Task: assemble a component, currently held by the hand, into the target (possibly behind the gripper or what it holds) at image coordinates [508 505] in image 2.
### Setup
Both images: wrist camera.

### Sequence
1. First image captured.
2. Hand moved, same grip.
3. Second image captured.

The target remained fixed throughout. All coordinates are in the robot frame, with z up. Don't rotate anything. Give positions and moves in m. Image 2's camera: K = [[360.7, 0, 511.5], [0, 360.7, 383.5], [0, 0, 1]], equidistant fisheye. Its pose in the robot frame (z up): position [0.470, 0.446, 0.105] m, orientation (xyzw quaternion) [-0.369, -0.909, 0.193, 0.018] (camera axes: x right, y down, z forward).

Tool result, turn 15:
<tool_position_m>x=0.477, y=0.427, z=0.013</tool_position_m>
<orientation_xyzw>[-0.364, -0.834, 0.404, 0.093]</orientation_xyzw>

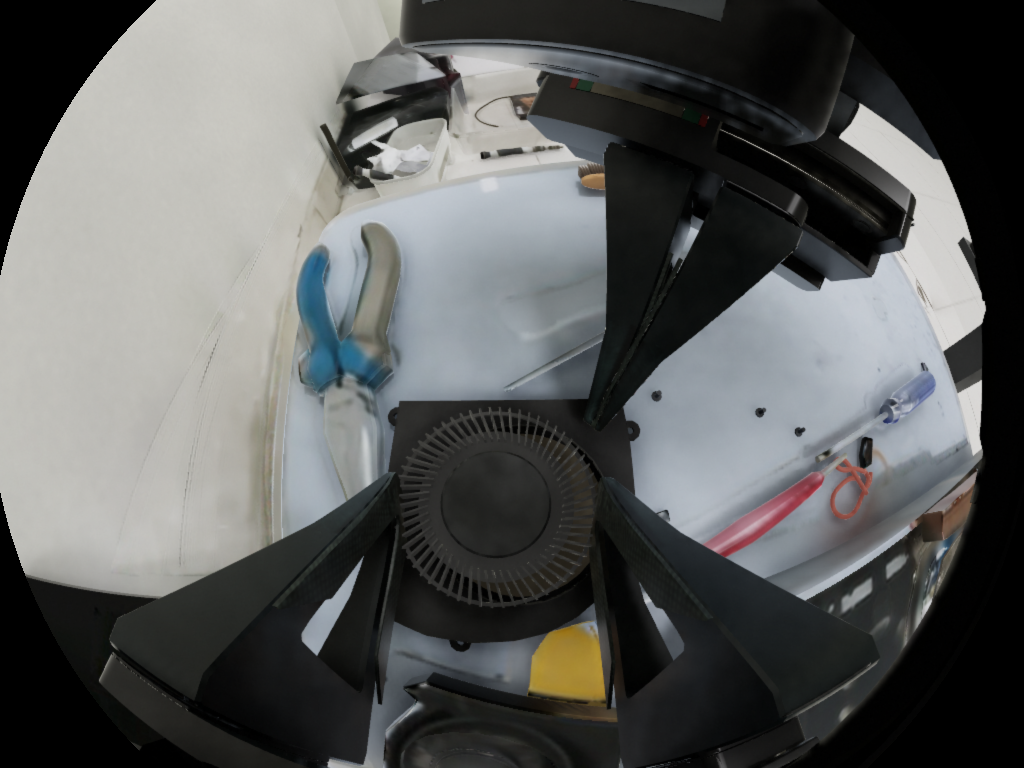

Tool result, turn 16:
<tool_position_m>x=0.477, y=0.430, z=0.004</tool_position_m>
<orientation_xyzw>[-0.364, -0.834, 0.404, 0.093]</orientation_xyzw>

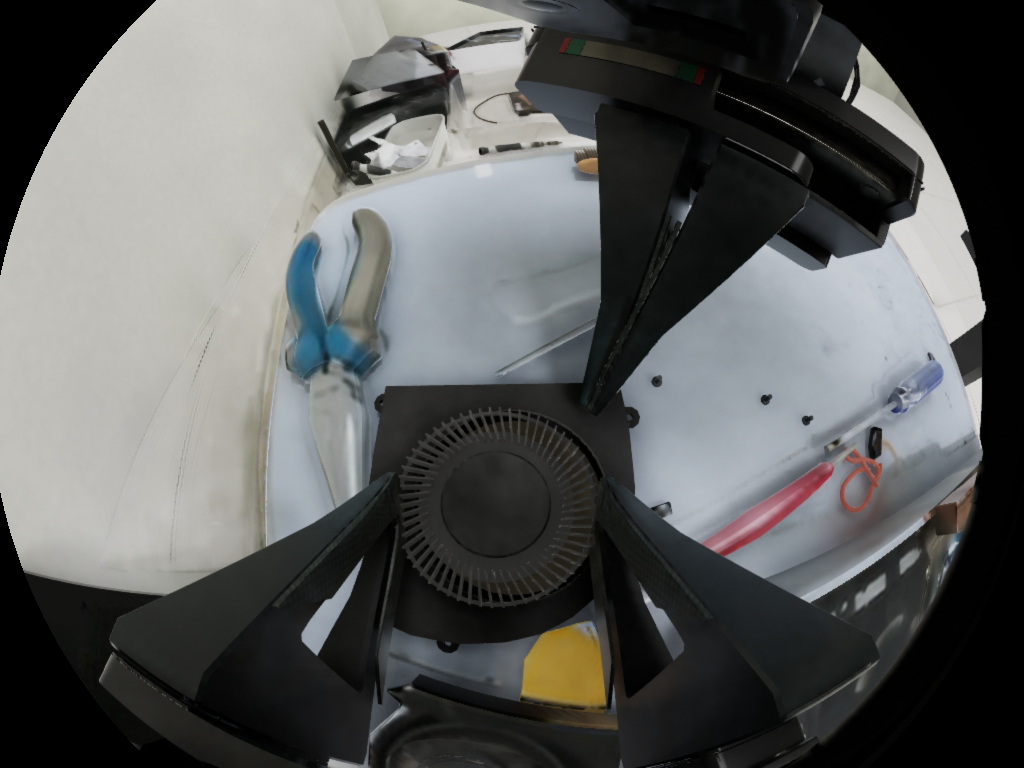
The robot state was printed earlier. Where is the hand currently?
x=0.477, y=0.430, z=0.004

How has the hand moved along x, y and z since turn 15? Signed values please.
x=0.000, y=0.003, z=-0.009

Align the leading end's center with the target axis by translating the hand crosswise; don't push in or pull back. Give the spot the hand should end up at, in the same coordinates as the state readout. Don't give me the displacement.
x=0.475, y=0.432, z=0.004
